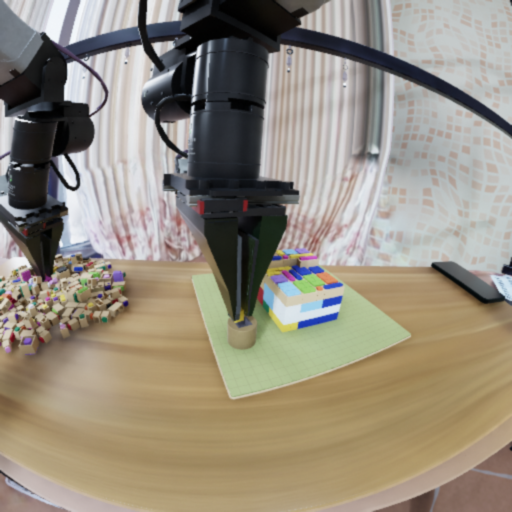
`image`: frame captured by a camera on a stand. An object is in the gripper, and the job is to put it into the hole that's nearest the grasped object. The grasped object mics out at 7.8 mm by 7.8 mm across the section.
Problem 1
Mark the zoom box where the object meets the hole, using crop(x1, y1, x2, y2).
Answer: crop(190, 270, 290, 370)
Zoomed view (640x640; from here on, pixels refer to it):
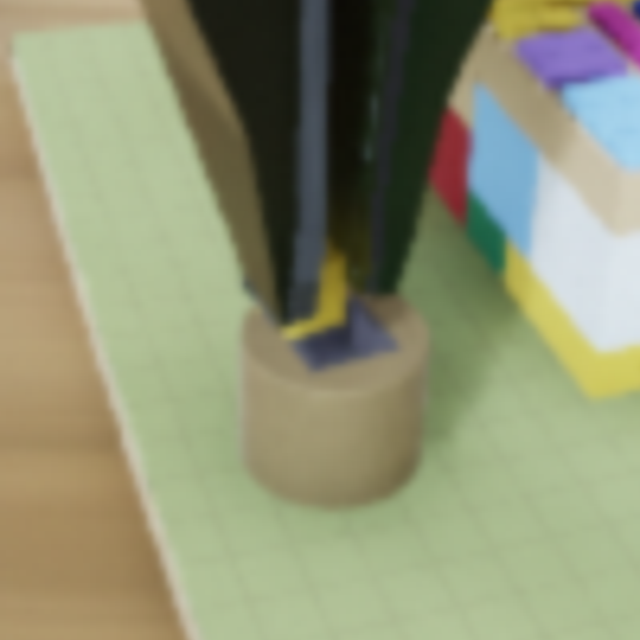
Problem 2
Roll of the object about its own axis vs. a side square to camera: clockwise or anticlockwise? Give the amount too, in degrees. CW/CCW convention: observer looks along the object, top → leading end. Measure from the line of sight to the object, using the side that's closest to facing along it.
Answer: Can't tell exactly from this view: somewhere between 19.0° anticlockwise and 61.0° anticlockwise. A closer look or another angle would help.
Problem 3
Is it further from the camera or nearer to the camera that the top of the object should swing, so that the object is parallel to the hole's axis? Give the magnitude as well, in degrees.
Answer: Can't tell exactly from this view: probably between 17.0° nearer and 15.0° further. A closer look or another angle would help.
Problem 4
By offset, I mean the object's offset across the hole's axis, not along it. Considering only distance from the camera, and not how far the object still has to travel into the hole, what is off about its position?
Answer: It is too close to the camera
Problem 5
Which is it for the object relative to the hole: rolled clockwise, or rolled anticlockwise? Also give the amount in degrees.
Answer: Unclear from this view: somewhere between 2.0° anticlockwise and 44.0° anticlockwise. I'd look again from closer, or from another side.
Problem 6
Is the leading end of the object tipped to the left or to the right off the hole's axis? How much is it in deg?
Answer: Unclear from this view: somewhere between 24.0° left and 8.0° right. A closer look or another angle would help.
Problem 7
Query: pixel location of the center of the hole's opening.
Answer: (335, 332)
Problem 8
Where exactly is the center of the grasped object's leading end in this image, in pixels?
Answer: (300, 314)
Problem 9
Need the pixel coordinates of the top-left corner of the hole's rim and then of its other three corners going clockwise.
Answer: (283, 320), (353, 302), (388, 345), (316, 364)
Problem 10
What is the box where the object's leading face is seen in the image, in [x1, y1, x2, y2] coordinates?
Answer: [258, 291, 343, 339]
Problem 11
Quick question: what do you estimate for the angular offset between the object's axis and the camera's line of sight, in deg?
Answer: 54.9°
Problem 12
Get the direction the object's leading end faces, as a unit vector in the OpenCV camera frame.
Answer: [-0.06, 0.93, 0.35]
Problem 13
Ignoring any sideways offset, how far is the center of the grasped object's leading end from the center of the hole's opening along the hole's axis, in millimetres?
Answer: 6 mm
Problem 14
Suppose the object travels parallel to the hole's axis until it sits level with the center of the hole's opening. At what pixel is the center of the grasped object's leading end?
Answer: (299, 352)
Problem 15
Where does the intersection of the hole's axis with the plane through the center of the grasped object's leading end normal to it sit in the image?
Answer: (337, 295)
